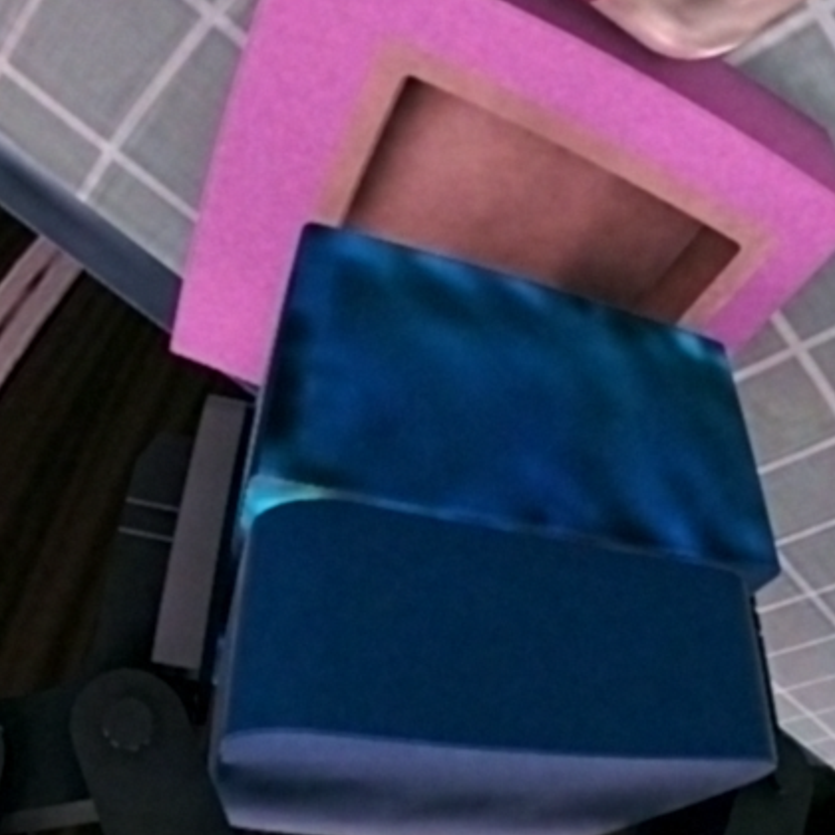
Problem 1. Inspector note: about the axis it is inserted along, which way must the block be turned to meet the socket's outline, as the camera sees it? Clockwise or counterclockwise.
clockwise

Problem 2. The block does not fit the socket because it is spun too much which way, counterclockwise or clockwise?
counterclockwise

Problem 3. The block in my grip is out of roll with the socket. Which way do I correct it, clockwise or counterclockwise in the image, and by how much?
Clockwise, by 3°.

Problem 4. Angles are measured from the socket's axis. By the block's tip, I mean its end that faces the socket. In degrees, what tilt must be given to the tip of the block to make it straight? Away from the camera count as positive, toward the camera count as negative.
+3°

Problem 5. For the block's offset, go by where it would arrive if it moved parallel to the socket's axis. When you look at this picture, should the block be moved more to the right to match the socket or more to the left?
right

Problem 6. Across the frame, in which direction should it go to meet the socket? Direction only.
right

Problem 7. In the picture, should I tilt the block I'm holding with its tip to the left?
No
